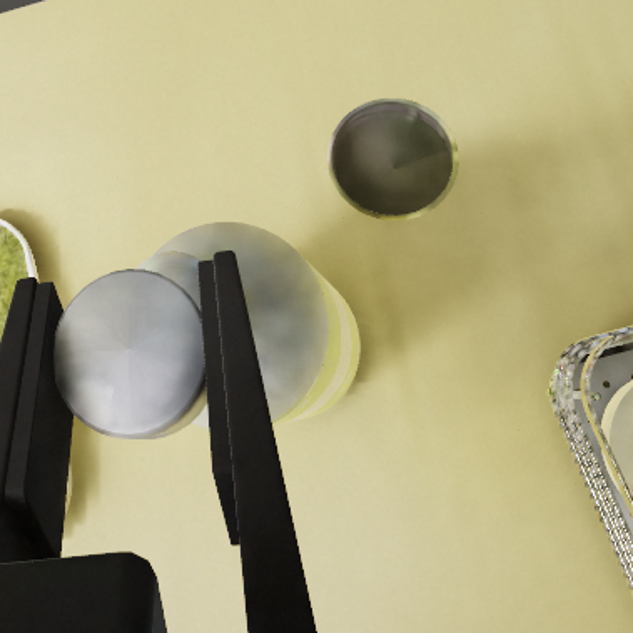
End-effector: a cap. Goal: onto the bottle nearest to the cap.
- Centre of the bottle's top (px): (171, 304)
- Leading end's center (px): (148, 361)
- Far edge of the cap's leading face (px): (81, 345)
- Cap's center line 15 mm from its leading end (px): (135, 353)
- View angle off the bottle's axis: 18.0 deg
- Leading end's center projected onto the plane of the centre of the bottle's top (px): (197, 365)
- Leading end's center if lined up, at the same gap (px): (119, 288)
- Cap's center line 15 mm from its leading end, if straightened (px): (122, 358)
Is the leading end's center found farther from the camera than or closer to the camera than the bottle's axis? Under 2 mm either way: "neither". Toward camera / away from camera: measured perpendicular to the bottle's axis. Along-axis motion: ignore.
Closer
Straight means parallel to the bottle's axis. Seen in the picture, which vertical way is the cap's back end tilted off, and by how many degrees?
Up, 5.3°
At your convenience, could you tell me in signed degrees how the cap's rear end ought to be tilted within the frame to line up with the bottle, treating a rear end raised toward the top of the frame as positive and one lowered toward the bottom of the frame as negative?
-5.3°
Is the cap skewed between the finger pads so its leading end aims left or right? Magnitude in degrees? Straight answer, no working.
0.1 deg left
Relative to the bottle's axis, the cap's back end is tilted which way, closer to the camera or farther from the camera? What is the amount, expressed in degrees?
8.9 deg closer
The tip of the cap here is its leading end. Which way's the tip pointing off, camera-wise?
Away from the camera.
